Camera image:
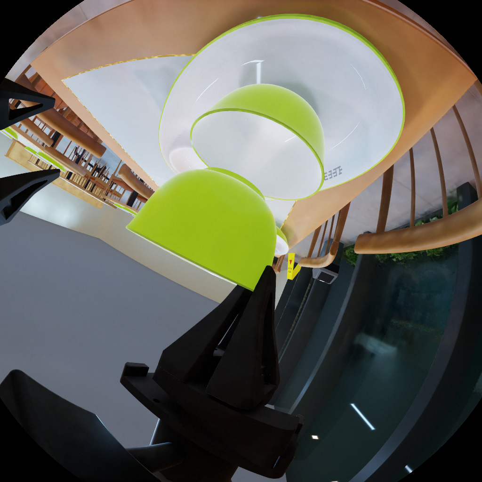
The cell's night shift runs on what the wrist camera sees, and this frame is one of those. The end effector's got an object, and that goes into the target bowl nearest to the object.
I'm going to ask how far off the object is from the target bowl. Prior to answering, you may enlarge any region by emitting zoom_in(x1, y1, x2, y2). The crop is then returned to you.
zoom_in(90, 30, 390, 330)
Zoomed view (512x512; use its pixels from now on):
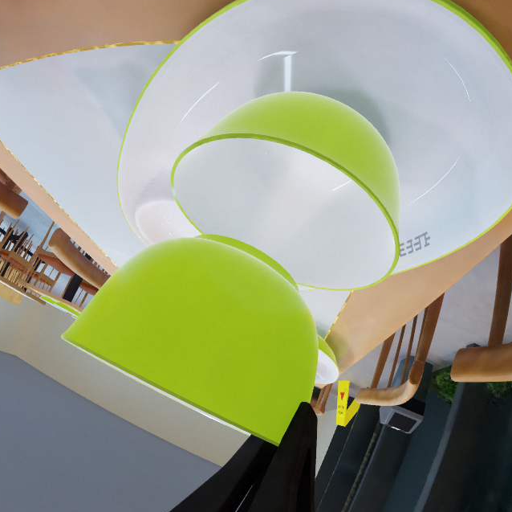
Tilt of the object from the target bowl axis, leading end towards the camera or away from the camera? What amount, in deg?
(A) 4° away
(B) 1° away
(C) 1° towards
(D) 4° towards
A
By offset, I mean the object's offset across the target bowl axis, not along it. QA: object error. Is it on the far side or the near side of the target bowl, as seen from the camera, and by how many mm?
Far side, 13 mm
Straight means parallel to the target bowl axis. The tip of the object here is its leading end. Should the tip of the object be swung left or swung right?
It should be swung left.
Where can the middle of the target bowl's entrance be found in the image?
x=278, y=228
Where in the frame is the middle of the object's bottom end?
x=241, y=275
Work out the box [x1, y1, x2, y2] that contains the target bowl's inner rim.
[174, 139, 394, 288]
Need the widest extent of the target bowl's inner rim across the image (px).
235 px
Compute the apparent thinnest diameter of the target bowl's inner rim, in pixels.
124 px
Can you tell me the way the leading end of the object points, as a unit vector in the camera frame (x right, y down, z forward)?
[0.41, -0.88, 0.22]
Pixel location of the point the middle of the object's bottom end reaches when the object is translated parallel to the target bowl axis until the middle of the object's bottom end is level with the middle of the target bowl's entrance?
x=260, y=234
